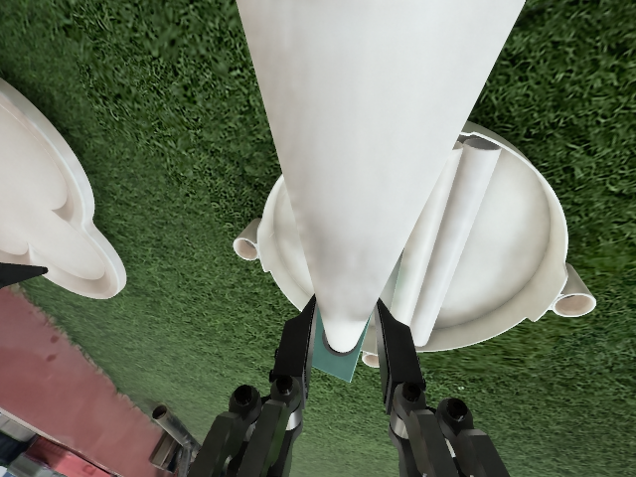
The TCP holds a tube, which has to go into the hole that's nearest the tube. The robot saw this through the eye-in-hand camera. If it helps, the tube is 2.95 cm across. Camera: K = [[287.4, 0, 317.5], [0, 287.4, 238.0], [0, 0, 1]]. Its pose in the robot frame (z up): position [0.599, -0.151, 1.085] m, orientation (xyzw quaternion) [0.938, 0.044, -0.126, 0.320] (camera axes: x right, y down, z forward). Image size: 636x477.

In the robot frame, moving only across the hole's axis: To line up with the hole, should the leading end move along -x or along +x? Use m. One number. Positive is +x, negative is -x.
-0.0022
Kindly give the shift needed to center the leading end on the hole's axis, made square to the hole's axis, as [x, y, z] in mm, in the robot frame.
[-2.2, -0.1, 0.2]
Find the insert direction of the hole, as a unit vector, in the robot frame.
[0.00, -0.89, -0.45]
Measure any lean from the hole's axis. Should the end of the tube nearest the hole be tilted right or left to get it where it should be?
right
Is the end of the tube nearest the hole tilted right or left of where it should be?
left
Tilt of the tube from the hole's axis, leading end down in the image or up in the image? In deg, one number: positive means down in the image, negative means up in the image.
0
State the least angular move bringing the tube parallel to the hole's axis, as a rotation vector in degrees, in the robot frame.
[1, -1, 3]
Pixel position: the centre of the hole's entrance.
(340, 336)
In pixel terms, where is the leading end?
(342, 335)
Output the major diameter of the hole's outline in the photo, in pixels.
32
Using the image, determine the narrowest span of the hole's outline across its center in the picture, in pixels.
31
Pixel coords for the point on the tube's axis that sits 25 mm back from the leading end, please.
(342, 331)
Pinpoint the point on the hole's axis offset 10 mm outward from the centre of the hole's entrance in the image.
(339, 335)
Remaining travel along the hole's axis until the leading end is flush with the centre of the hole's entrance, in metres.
Hard to tell when looking along the axis: roughly 0.0000 to 0.0310 m. A look from the side would help.
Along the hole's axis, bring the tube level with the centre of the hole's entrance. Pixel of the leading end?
(342, 336)
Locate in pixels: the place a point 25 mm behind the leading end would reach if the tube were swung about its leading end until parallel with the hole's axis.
(341, 331)
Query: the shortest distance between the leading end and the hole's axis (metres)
0.0022
